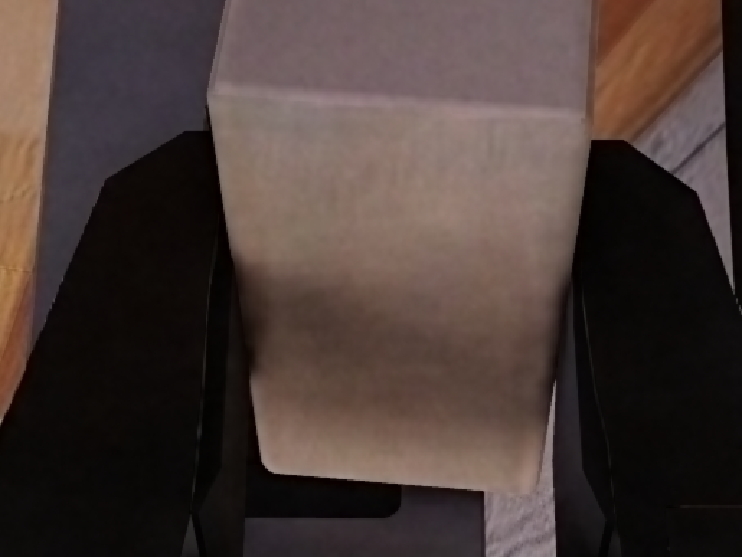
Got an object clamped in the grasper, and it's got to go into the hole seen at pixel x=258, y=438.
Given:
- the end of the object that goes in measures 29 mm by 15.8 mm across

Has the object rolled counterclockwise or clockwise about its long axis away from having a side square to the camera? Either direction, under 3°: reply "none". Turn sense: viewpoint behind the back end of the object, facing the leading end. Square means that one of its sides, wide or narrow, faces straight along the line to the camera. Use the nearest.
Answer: Clockwise
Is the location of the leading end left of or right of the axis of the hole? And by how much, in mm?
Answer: 15.7 mm right
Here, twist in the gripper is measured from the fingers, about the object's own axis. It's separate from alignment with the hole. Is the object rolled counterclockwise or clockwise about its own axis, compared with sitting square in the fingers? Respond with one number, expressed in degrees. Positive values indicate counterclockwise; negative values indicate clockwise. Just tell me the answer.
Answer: -5
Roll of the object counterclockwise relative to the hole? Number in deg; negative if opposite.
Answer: -5
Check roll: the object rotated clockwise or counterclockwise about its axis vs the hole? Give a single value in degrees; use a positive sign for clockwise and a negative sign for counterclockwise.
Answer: 5
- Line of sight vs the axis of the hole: 19°
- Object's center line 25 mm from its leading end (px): (406, 294)
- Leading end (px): (405, 424)
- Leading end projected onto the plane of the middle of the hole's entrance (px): (405, 431)
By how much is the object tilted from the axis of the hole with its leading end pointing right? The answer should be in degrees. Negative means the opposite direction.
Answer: -1
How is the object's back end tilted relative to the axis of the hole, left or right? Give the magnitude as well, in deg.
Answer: 1° right
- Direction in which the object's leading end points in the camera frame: [-0.02, 0.52, 0.85]
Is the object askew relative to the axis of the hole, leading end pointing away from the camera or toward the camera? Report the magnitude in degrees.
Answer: 10° toward
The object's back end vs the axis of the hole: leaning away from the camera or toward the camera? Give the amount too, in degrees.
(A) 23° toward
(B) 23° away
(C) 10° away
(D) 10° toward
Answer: C
